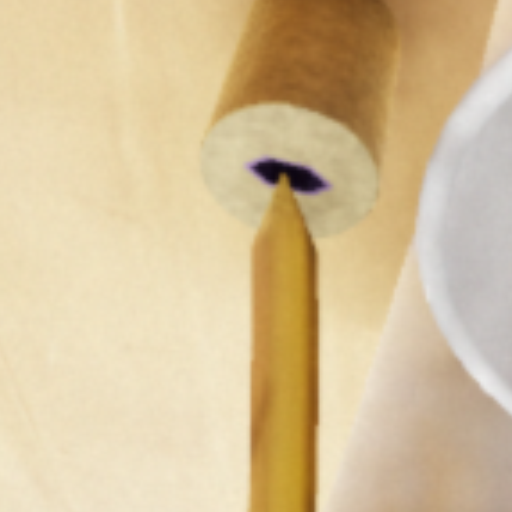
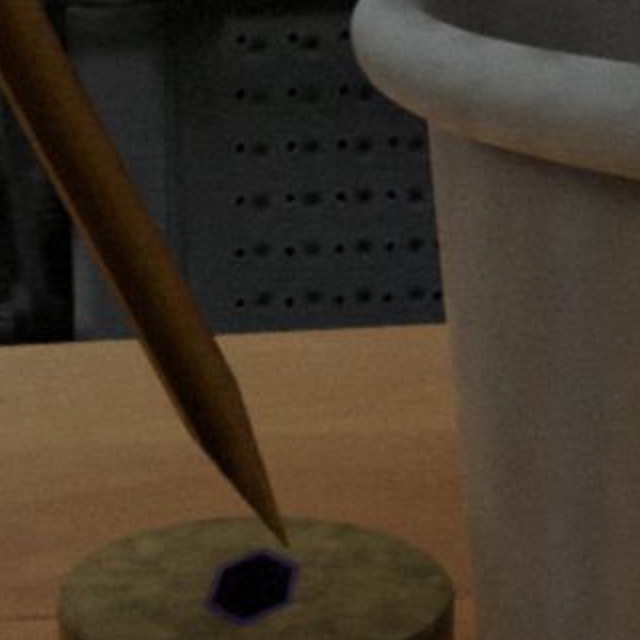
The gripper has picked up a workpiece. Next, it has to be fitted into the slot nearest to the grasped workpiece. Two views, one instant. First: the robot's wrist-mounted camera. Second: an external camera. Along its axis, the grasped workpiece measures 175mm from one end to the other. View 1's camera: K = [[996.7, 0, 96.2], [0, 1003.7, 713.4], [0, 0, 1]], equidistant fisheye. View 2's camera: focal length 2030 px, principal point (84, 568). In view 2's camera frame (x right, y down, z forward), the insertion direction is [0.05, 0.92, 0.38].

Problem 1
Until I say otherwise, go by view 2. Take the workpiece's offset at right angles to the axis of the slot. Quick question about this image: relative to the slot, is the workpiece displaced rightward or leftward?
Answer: It's displaced rightward.
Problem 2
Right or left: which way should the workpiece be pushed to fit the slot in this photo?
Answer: It should be pushed to the left.
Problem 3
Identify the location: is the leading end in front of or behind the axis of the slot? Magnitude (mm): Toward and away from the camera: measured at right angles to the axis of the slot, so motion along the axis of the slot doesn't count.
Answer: 0.5 mm behind
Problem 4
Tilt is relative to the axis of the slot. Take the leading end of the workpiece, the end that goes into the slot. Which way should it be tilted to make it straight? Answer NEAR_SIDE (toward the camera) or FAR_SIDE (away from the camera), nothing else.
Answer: NEAR_SIDE
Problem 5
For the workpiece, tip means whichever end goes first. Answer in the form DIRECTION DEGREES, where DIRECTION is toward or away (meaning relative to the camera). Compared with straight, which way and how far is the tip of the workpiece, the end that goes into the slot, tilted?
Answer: away 11
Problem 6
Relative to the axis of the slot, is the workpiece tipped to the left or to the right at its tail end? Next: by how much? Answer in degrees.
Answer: 23° left
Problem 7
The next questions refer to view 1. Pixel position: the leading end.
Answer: (283, 175)
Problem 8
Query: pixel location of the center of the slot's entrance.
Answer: (288, 175)
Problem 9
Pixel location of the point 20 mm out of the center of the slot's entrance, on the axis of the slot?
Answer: (270, 245)
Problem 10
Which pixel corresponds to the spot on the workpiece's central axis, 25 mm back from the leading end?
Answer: (285, 297)
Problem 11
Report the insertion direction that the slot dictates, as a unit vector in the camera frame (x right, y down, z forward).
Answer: [0.27, -0.92, 0.28]
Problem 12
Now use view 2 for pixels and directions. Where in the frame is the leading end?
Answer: (287, 546)
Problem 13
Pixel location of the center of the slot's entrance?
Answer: (253, 585)
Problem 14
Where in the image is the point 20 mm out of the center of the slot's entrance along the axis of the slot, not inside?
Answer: (249, 368)
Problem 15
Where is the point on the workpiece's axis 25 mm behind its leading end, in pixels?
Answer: (163, 313)
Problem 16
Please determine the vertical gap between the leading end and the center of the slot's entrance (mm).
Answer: 3.5
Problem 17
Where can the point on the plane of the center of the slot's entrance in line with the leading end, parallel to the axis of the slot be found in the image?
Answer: (288, 582)
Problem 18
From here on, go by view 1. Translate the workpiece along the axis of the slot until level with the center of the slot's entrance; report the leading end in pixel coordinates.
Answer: (286, 163)
